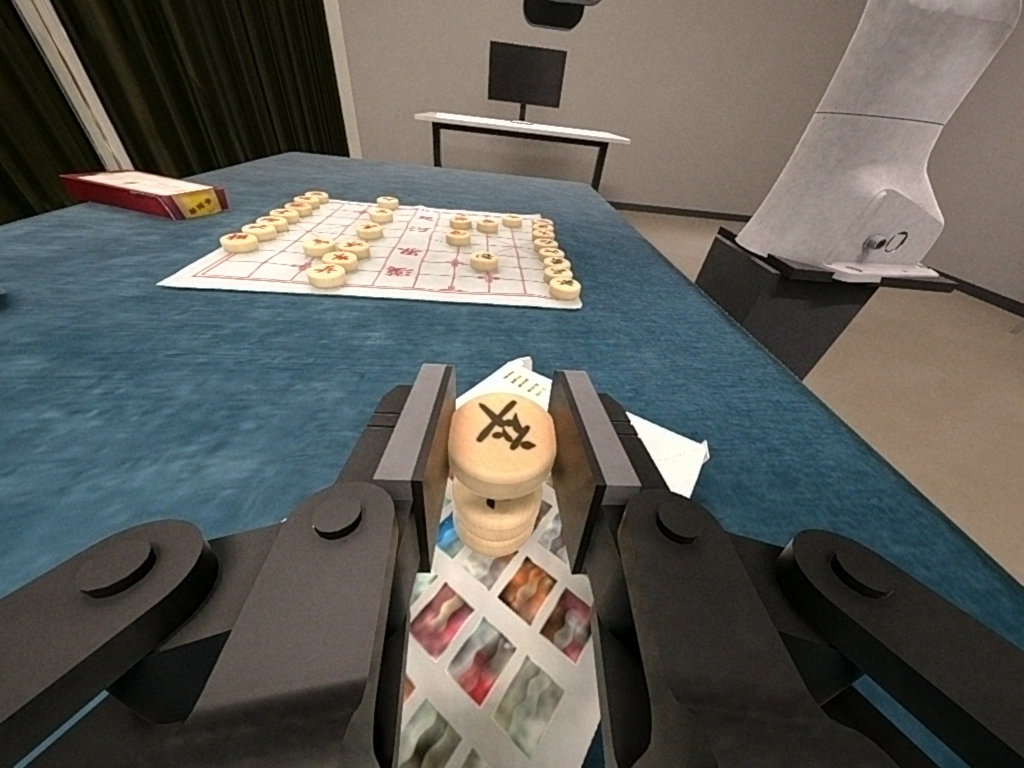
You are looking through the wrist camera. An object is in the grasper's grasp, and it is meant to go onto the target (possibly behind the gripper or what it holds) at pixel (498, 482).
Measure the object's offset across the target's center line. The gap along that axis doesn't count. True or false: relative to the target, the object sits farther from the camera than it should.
False
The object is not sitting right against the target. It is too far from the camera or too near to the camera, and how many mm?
Too near to the camera, by 2.8 mm.
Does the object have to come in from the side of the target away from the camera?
No
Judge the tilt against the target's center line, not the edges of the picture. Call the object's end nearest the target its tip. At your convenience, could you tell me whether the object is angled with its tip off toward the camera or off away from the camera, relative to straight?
Away
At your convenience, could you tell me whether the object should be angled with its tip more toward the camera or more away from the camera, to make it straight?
Toward
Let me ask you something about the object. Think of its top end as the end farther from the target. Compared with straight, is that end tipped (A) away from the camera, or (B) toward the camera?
B
